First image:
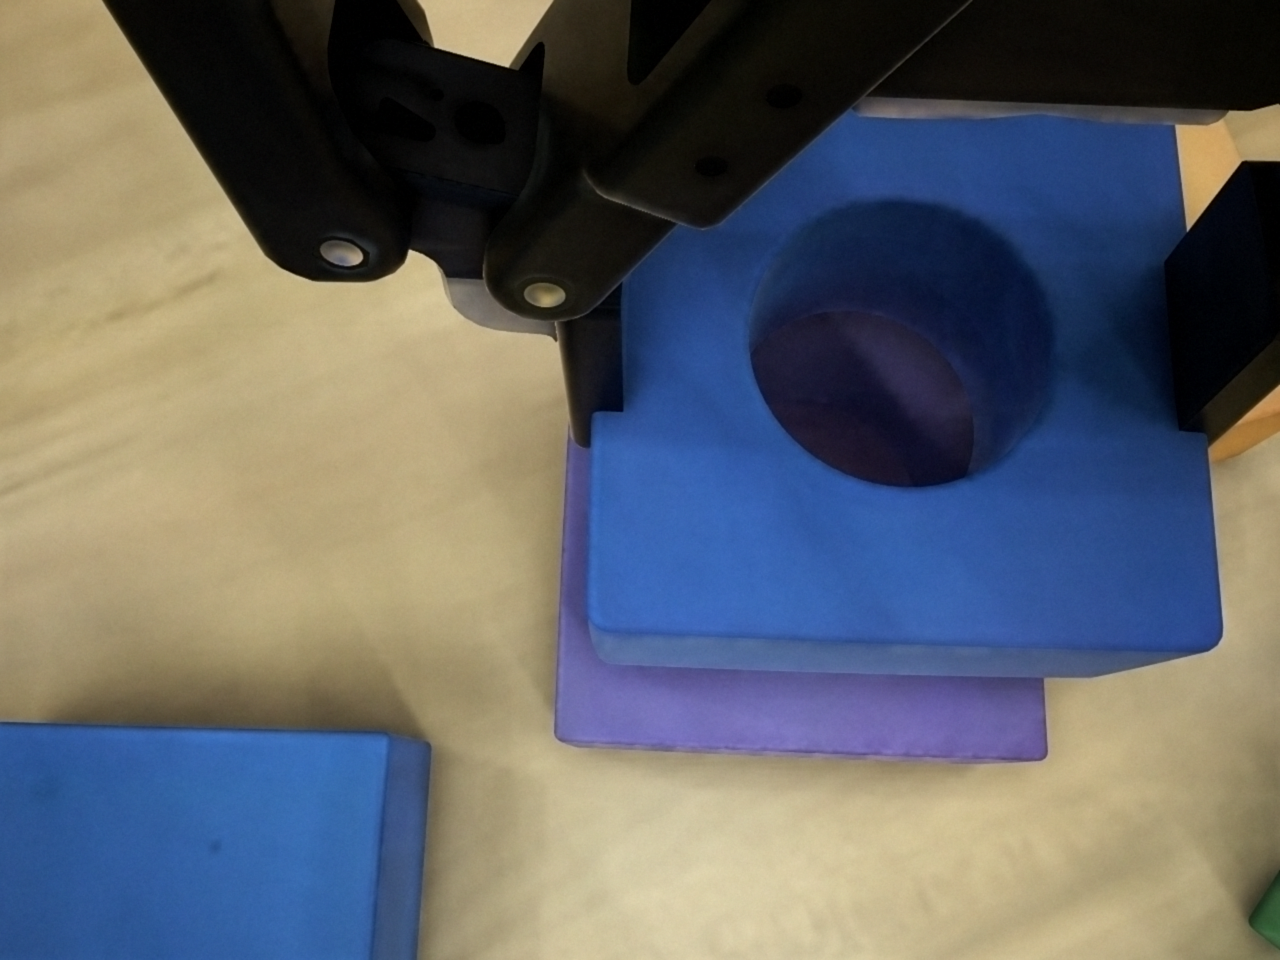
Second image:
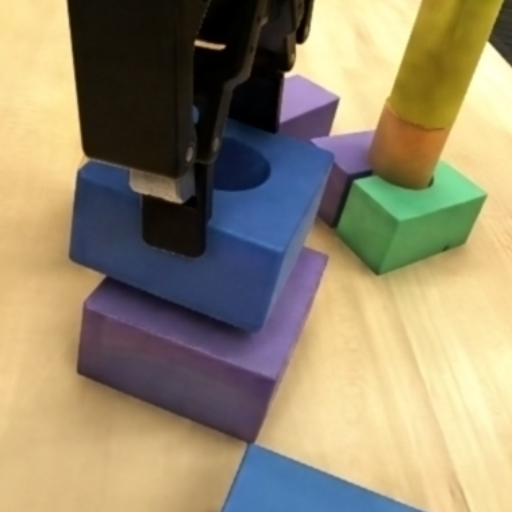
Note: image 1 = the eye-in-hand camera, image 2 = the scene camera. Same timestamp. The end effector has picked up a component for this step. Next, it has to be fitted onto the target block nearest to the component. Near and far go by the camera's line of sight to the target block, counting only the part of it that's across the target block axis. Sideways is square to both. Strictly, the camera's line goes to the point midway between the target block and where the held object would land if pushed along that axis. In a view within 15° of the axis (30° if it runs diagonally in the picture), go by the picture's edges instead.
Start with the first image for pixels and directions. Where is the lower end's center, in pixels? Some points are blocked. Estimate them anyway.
(846, 427)
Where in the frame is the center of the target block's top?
(800, 513)
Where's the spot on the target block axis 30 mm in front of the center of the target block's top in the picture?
(827, 462)
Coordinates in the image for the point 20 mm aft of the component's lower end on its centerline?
(870, 385)
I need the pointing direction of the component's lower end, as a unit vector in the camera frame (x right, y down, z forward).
[0.00, 0.25, 0.97]
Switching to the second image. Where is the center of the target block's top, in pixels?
(219, 275)
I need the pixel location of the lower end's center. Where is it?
(202, 239)
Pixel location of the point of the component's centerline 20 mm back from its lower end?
(211, 199)
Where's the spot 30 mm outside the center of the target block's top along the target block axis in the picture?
(233, 216)
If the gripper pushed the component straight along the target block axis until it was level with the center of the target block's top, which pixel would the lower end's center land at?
(199, 256)
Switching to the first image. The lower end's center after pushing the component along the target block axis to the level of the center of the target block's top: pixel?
(836, 445)
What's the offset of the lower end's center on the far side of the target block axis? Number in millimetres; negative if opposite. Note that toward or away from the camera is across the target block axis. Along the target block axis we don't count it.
+13
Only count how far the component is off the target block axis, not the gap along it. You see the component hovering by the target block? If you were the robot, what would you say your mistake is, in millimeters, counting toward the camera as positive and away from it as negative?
-13 mm
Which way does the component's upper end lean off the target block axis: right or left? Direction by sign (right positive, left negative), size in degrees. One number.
+1
